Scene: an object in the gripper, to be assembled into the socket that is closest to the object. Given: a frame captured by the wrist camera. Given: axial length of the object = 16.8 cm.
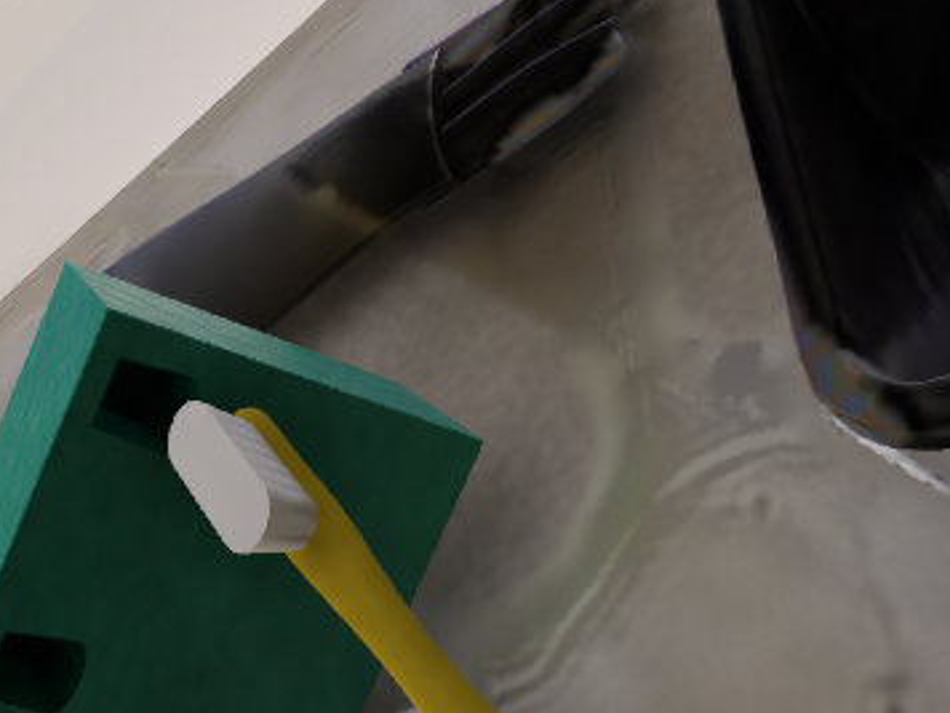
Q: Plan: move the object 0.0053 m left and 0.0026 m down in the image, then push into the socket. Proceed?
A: No. Swing the object's rear end 8 degrees left and 16 degrees up in the image, pivoting on its leading end. Then make that move, and push it straight in.
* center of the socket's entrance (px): (148, 406)
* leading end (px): (208, 421)
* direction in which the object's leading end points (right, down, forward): [-0.48, -0.50, 0.72]
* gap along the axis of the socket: 0.0174 m
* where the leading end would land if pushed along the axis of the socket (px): (179, 387)
